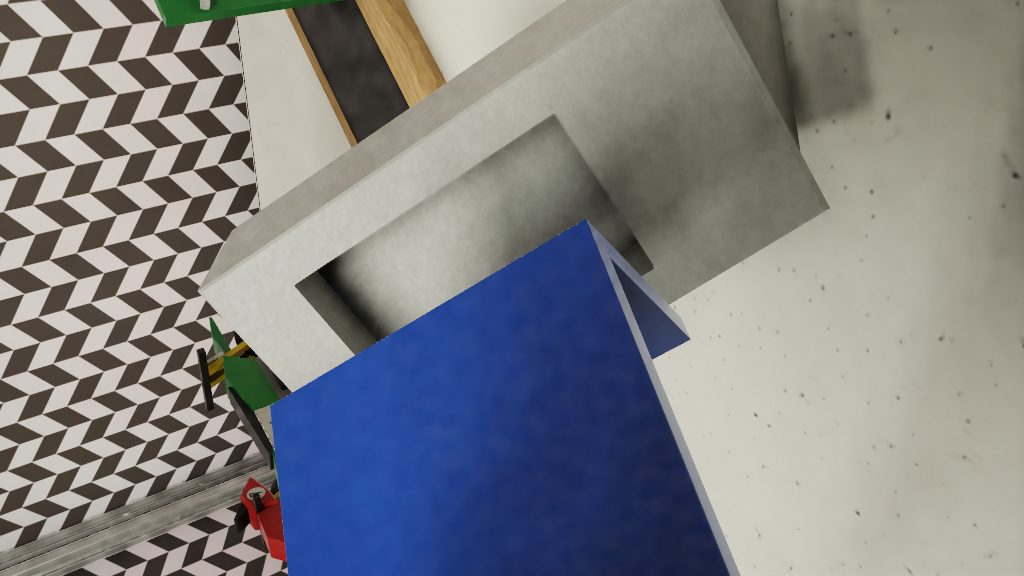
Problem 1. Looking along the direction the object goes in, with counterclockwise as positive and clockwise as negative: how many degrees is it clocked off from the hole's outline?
3°

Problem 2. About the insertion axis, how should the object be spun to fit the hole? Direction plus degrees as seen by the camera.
CW 3°

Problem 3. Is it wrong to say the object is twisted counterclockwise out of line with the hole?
No

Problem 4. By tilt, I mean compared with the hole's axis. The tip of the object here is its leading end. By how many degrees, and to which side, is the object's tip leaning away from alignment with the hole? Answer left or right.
10 degrees, left

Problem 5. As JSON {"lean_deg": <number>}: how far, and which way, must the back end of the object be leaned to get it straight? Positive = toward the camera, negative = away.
{"lean_deg": 28}

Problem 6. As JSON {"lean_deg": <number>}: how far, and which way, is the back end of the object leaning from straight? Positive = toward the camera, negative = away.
{"lean_deg": -28}

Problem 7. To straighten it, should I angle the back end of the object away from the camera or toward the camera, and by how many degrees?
Toward the camera, 28 degrees
